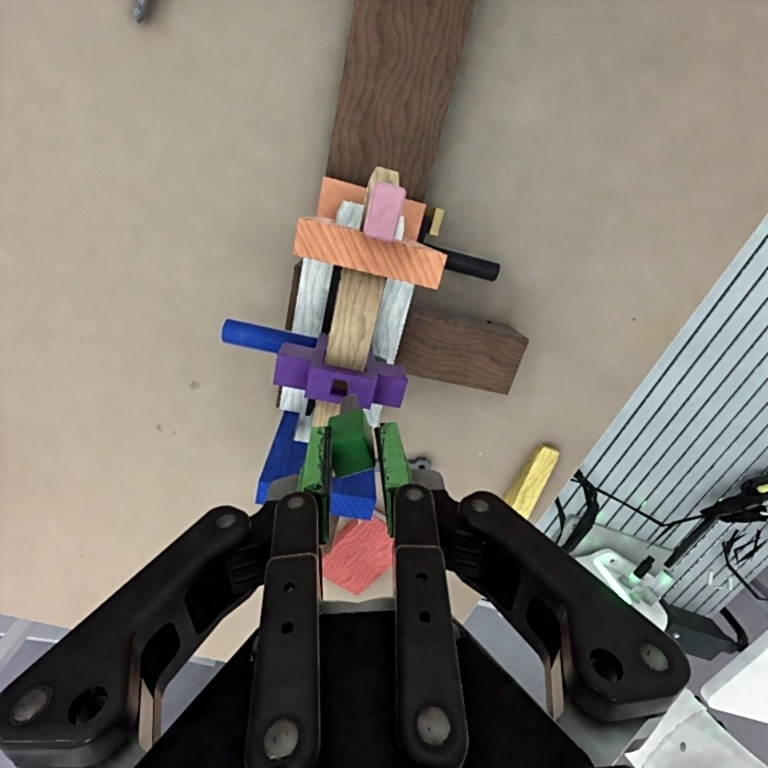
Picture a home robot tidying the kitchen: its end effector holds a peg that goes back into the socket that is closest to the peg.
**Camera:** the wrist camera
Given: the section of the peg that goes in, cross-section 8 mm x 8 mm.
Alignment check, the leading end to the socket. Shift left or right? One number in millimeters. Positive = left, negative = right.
5.7
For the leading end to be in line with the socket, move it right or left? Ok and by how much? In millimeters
5.7 mm left
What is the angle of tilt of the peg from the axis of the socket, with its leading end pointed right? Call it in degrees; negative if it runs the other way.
0
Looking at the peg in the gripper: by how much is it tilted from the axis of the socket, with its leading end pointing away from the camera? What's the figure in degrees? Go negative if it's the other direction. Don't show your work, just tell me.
0
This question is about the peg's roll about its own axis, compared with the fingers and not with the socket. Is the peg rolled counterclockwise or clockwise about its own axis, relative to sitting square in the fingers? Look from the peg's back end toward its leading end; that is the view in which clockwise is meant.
counterclockwise
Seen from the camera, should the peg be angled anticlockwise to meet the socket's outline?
No
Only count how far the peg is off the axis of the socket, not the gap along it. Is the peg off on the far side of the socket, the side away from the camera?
No
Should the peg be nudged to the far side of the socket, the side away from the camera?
Yes
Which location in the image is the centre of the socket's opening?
[340, 388]
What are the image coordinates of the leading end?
[351, 399]
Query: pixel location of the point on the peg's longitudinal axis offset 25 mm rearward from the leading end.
[350, 423]
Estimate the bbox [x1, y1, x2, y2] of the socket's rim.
[330, 379, 351, 398]
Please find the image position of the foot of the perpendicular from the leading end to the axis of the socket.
[339, 402]
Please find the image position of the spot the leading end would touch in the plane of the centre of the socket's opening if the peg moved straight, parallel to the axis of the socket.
[351, 386]
